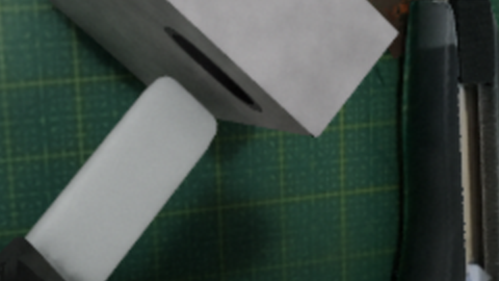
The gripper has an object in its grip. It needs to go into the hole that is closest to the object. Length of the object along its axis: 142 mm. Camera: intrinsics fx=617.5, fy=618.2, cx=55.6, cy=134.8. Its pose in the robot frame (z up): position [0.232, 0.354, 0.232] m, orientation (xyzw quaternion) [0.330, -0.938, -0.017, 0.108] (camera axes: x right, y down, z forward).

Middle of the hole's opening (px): (213, 70)
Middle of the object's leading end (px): (193, 97)
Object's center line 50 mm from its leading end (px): (76, 245)
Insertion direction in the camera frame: [0.62, -0.78, 0.04]
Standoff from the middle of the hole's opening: 5 mm
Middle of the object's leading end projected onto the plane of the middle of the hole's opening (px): (204, 83)
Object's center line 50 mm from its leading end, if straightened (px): (77, 245)
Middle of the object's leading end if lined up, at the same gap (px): (201, 85)
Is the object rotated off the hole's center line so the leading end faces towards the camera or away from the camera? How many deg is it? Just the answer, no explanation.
Away, 4°
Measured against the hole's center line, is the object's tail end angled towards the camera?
Yes
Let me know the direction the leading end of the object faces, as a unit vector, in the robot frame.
[-0.03, -1.00, -0.07]
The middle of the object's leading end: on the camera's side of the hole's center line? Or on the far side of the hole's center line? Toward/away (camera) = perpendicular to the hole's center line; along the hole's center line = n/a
Far side
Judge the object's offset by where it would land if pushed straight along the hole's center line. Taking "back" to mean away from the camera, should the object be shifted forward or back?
forward
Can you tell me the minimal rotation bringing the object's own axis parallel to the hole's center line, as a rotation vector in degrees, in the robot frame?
[-4, 0, 2]
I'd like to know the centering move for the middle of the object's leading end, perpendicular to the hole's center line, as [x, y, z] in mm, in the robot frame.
[5.6, 0.0, 14.2]
